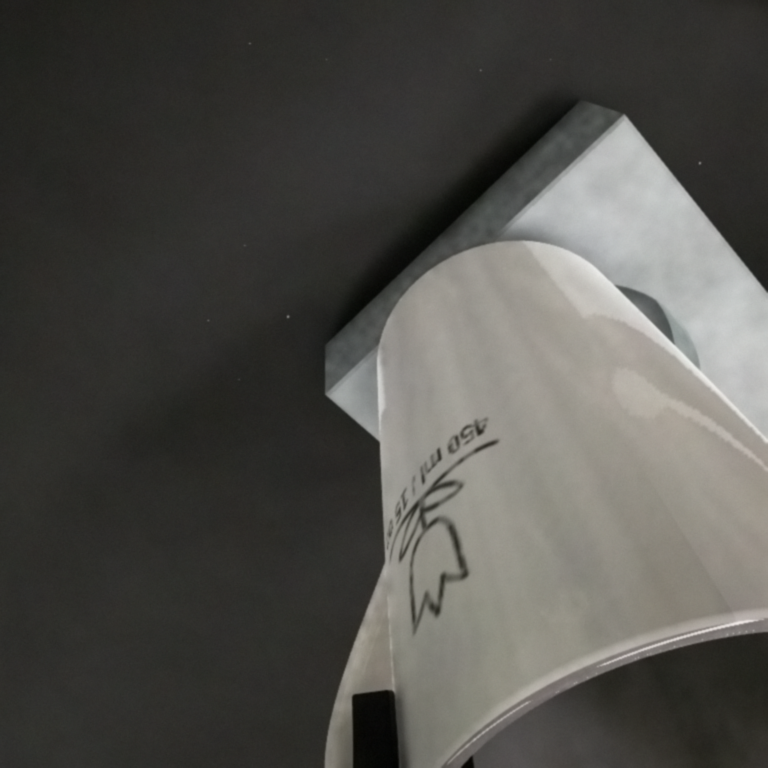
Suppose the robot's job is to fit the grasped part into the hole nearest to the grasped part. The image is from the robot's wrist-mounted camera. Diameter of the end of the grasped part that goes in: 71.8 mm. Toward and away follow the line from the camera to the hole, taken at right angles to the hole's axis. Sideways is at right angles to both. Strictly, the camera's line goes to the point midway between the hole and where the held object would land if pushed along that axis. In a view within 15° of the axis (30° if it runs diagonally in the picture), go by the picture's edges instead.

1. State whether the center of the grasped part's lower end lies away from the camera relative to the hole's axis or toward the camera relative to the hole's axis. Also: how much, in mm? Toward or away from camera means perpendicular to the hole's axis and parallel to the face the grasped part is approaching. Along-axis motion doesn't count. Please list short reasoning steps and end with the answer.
Leading end at [500, 353], hole at [578, 402]
Gap along the axis ≈ 6.3 mm
Pushed straight in, it lands at [495, 345]
Its miss has a component of 90.7 px toward the camera
Scale that way ≈ 3.06 px/mm
Offset = 90.7 / 3.06 = 29.6 mm
=> 29.6 mm toward
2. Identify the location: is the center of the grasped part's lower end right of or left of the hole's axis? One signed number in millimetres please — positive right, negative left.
-12.1
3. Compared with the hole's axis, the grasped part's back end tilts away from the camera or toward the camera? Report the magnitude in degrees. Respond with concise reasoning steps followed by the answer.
If it were straight, the grasped part would be seen about 25° from end-on
It's seen about 35° from end-on
Its back end leans 35 - 25 = 10° away from the camera, so its leading end points toward the camera
=> 10° away
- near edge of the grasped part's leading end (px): [441, 259]
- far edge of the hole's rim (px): [629, 490]
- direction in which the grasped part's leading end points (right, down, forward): [-0.11, -0.55, 0.83]
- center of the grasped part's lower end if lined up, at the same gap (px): [584, 411]
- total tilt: 10°
